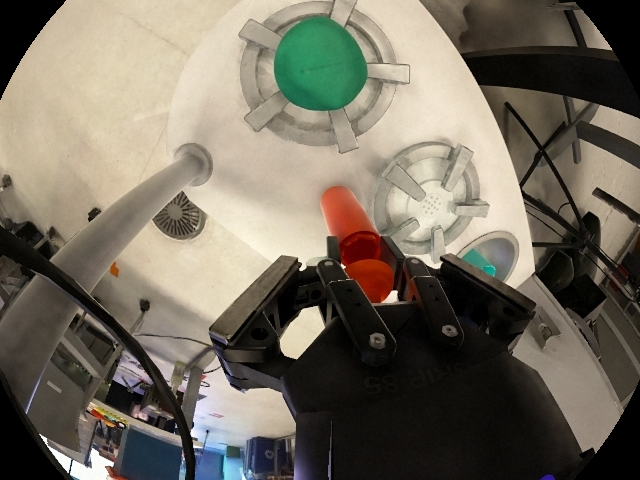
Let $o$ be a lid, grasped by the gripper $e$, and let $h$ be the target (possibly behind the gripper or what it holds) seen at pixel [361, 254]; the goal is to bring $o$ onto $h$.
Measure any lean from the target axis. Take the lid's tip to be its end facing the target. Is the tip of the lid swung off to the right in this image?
Yes.
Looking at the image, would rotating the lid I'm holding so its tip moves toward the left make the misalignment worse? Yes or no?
No
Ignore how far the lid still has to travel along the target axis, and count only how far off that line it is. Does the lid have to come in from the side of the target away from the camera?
No
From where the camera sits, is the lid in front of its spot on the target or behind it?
in front
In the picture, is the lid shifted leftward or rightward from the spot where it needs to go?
It's shifted leftward.
